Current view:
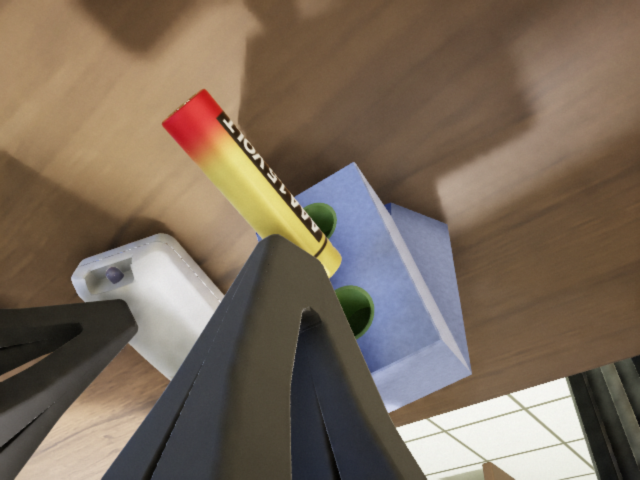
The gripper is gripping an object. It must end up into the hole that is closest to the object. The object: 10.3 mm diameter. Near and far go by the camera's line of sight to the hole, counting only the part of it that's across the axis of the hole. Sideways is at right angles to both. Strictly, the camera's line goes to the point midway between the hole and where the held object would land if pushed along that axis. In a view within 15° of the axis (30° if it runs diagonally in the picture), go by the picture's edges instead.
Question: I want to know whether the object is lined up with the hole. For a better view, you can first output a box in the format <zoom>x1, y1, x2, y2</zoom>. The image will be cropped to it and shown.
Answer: <zoom>150, 80, 420, 350</zoom>
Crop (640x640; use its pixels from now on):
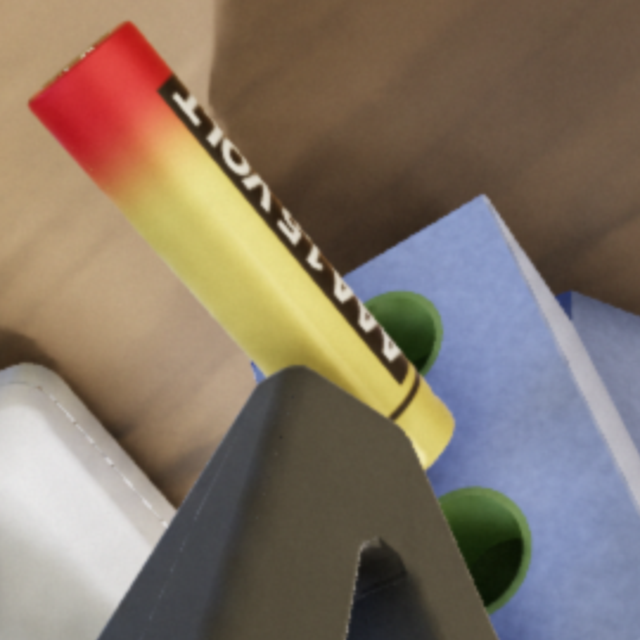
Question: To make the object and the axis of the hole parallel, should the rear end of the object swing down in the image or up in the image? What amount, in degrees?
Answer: 8° down
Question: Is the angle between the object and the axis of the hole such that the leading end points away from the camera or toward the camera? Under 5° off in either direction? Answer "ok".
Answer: Toward
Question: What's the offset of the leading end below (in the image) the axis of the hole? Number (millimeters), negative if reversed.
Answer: -3.6
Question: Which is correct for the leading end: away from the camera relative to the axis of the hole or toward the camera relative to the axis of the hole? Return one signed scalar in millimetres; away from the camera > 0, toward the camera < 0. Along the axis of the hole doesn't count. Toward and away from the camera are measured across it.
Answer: 5.4
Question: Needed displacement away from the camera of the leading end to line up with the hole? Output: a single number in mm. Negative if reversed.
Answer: -5.4
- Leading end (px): (415, 459)
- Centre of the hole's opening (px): (464, 553)
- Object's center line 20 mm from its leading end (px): (276, 295)
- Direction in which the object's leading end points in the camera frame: [0.59, 0.71, 0.39]
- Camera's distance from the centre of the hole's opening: 11.0 cm
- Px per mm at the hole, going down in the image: 10.8
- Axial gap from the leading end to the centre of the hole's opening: 8.3 mm
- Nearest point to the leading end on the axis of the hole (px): (427, 523)
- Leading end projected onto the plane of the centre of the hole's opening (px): (452, 492)
